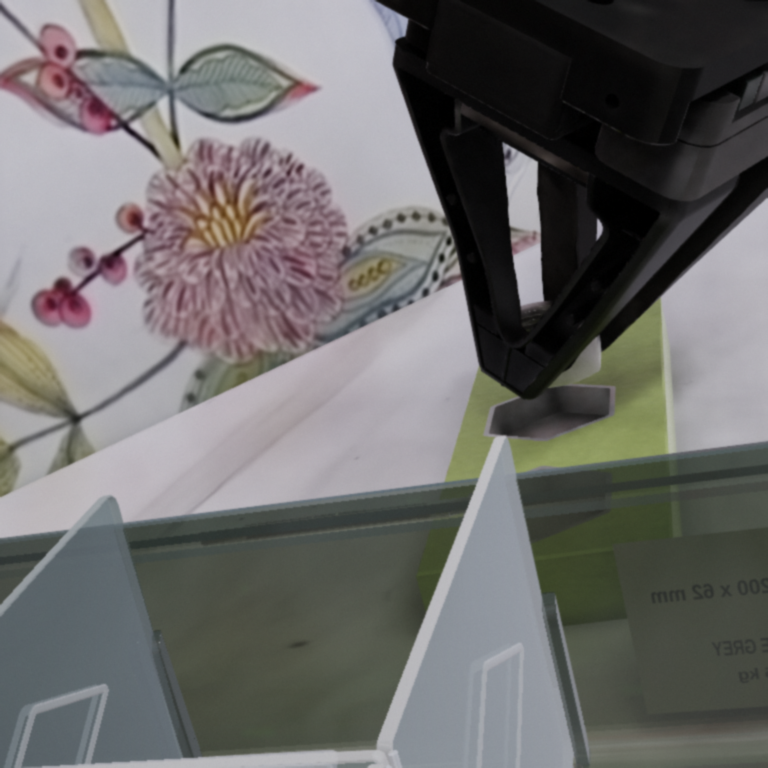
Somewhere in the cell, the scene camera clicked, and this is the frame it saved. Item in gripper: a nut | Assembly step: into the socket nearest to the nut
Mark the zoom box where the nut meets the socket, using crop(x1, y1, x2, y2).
crop(460, 240, 690, 470)
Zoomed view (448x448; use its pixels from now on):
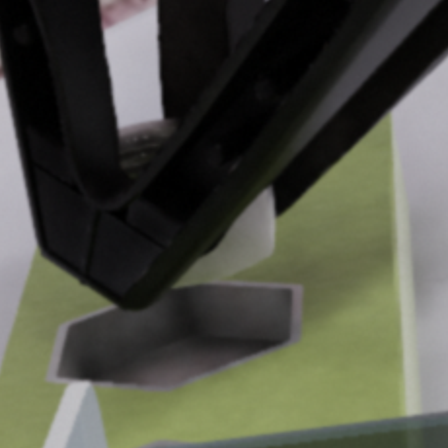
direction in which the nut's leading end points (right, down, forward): [0.15, 0.90, 0.40]
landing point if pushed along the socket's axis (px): [194, 336]
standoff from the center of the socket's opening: 0.011 m
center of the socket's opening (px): [175, 332]
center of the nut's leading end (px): [174, 248]
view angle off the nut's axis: 65.8°

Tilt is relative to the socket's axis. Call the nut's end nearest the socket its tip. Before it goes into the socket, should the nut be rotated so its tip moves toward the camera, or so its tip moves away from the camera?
It should be rotated so its tip moves toward the camera.

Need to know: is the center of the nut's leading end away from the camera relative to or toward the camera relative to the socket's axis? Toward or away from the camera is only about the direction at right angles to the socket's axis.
toward

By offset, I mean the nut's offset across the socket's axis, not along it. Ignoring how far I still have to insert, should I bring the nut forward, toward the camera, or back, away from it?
I should bring it back.

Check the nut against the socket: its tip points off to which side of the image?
Left

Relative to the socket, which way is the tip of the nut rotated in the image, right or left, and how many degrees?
Left, 5.4 degrees
